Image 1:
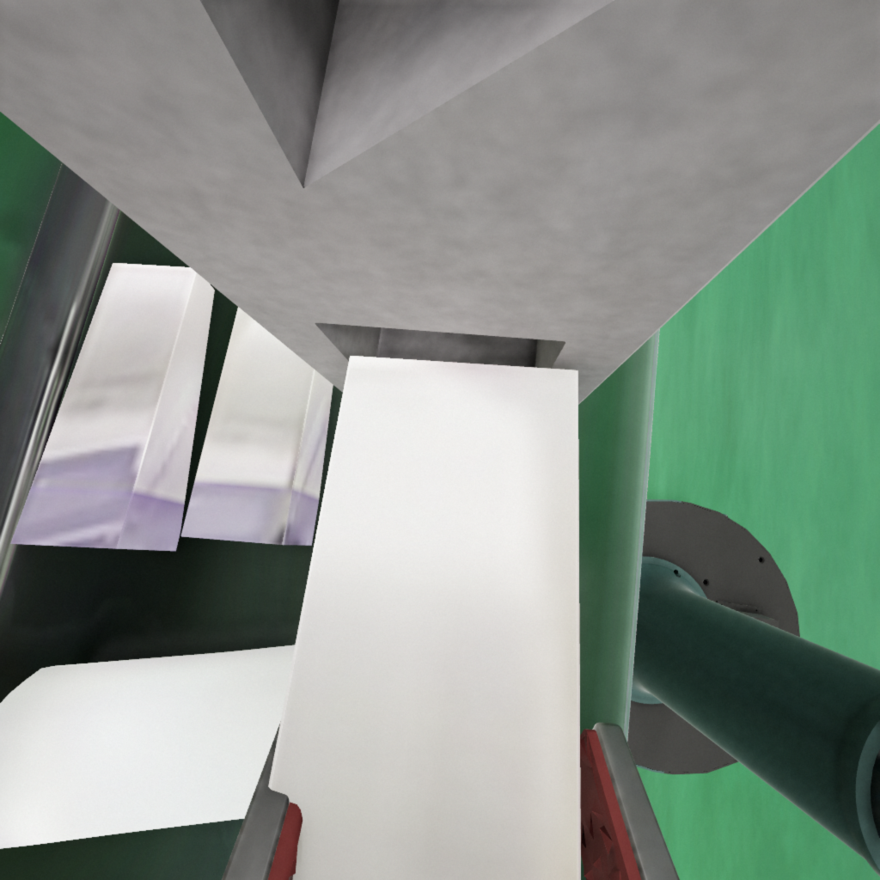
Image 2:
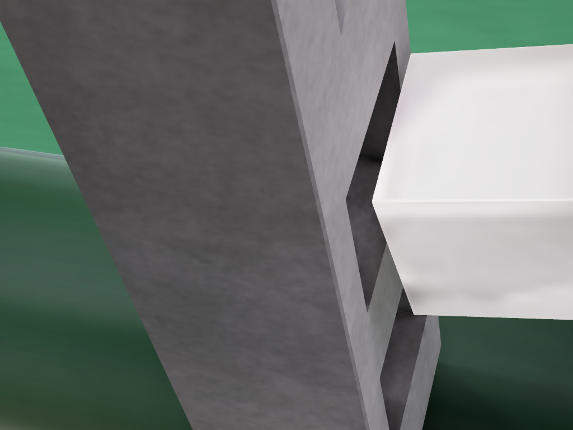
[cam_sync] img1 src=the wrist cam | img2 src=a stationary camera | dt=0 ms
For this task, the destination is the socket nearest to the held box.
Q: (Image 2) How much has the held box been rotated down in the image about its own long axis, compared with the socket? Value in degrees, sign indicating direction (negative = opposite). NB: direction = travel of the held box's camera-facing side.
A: -1
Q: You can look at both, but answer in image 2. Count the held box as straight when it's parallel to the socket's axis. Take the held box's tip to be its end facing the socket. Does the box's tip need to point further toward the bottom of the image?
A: No
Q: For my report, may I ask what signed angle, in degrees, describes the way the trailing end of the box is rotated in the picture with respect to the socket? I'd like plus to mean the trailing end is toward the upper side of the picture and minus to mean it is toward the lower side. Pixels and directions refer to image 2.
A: +7°
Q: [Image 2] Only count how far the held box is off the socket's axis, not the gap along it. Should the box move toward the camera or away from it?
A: toward
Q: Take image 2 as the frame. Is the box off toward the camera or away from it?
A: away
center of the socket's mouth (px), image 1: [444, 369]
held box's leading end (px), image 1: [461, 403]
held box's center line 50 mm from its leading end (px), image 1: [443, 603]
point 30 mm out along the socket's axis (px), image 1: [430, 488]
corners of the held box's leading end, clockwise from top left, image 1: [348, 355], [579, 370], [538, 436], [386, 424]
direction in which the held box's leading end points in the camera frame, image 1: [0.10, -0.95, 0.29]
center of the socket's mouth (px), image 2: [380, 178]
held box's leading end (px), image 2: [412, 184]
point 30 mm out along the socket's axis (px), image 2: [503, 191]
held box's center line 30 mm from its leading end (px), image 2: [532, 183]
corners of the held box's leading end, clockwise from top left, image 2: [411, 52], [445, 170], [414, 315], [371, 202]
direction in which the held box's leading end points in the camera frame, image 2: [-0.92, 0.00, 0.38]
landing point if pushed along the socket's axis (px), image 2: [387, 181]
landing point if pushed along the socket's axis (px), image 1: [463, 380]
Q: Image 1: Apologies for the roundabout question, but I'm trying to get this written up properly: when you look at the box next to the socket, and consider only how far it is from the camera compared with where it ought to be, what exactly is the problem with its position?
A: It's too far from the camera
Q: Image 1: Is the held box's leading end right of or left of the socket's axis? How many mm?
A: right, 5.3 mm
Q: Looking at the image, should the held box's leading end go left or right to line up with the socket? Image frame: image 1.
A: left
